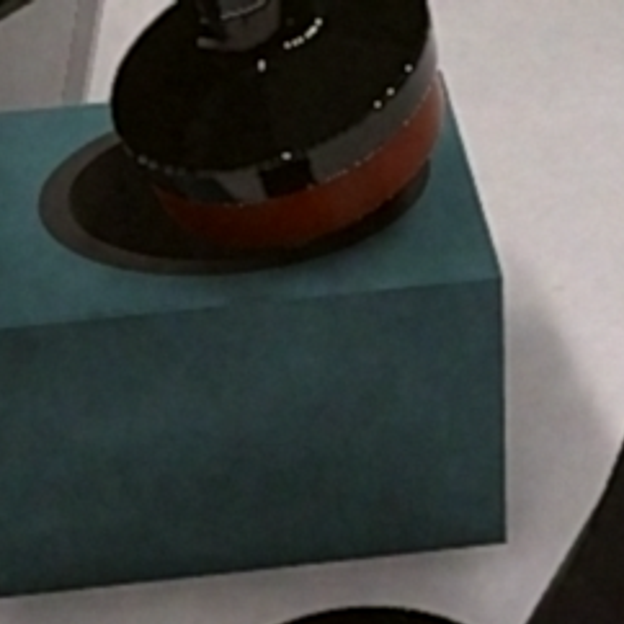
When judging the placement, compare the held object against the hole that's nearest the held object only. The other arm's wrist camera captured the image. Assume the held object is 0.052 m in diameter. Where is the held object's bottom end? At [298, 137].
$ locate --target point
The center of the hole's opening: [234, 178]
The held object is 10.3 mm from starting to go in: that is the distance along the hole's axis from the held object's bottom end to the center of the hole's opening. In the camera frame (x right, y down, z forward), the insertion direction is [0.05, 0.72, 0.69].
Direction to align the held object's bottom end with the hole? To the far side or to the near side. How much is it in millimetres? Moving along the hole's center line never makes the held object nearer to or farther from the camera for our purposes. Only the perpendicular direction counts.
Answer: far side, 10.3 mm

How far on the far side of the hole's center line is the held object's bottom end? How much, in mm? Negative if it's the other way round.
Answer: -10.3

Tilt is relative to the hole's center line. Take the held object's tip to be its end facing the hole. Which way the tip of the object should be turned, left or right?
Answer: It should be turned to the left.

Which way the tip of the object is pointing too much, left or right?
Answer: It points too much to the right.

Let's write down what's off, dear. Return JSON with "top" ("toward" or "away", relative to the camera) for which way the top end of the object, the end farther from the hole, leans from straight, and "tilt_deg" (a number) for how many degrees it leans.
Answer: {"top": "toward", "tilt_deg": 13}

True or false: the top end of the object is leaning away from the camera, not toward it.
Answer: False

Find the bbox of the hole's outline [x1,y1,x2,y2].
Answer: [67, 109, 399, 260]

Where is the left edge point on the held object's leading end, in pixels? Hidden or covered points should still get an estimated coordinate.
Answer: [156, 182]

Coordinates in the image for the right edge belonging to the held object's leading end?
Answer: [443, 91]

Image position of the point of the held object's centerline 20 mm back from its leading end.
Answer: [256, 30]

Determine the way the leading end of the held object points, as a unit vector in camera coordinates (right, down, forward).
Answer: [0.25, 0.50, 0.83]

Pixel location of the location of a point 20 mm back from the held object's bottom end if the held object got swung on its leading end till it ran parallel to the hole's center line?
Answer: [283, 10]

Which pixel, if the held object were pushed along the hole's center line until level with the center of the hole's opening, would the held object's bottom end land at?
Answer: [305, 197]

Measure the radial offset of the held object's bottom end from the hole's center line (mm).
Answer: 15.4 mm
